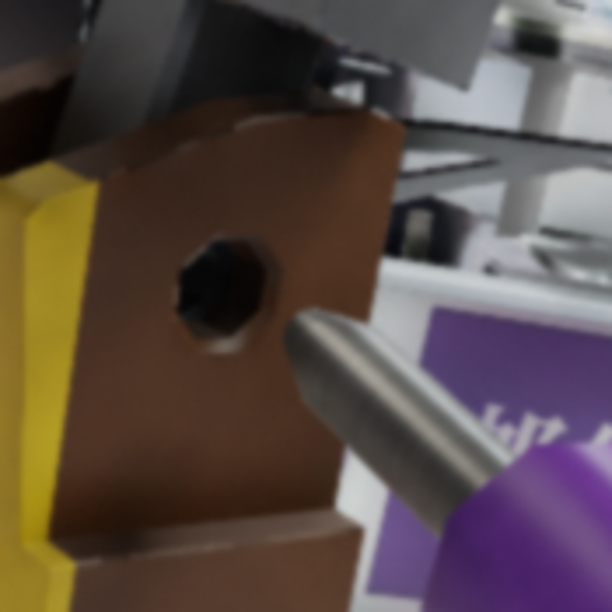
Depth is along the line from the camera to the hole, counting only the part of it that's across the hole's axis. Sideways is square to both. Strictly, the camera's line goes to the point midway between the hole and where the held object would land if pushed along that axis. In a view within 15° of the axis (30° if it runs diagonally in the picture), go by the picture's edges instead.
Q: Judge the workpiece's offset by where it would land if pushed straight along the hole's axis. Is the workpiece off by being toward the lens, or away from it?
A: Toward the lens, 1 mm.
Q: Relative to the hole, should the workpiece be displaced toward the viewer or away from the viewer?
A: Away from the viewer
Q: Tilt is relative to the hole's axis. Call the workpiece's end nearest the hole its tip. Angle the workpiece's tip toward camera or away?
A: toward
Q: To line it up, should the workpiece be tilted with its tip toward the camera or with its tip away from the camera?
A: Tilt it 4° with its tip toward the camera.
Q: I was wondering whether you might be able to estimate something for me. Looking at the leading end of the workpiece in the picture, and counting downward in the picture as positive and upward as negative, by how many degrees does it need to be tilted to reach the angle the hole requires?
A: +10°
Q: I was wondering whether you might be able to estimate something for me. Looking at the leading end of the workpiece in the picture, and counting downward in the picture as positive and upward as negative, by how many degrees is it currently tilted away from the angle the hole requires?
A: -10°
